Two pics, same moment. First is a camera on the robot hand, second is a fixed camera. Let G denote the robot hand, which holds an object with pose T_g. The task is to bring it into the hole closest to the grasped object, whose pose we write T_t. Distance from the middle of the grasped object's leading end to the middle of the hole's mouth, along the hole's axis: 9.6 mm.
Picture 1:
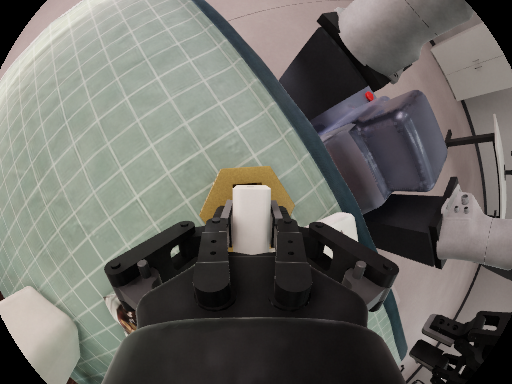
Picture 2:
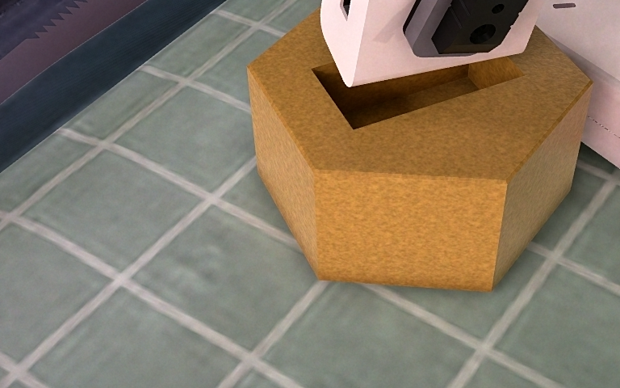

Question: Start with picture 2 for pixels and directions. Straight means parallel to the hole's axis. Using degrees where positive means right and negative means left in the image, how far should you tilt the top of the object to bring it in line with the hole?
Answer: -8°
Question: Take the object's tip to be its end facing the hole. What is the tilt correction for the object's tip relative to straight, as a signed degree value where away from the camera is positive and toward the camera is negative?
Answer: -9°
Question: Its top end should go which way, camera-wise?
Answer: Away from the camera.
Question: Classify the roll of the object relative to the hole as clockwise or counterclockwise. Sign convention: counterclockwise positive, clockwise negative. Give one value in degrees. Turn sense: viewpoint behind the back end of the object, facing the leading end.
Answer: -4
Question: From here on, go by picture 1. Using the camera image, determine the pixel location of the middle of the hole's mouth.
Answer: (249, 210)
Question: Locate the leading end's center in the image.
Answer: (251, 212)
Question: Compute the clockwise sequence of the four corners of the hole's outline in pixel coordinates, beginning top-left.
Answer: (232, 184), (261, 182), (265, 234), (237, 238)
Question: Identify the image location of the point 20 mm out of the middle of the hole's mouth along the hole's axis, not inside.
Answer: (254, 213)
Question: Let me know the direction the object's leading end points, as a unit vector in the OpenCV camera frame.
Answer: [-0.02, -0.09, 1.00]
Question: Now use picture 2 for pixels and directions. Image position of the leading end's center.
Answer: (419, 43)
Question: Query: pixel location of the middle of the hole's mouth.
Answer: (416, 72)
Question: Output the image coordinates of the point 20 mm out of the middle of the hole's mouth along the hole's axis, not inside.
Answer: (420, 11)
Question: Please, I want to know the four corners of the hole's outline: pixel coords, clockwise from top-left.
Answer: (310, 68), (473, 20), (525, 75), (353, 129)
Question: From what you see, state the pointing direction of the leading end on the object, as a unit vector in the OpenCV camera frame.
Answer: [-0.09, 0.56, 0.82]
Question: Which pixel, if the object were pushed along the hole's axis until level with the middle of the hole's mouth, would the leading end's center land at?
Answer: (417, 71)
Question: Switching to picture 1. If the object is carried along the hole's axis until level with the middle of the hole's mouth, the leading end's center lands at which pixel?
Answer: (249, 210)
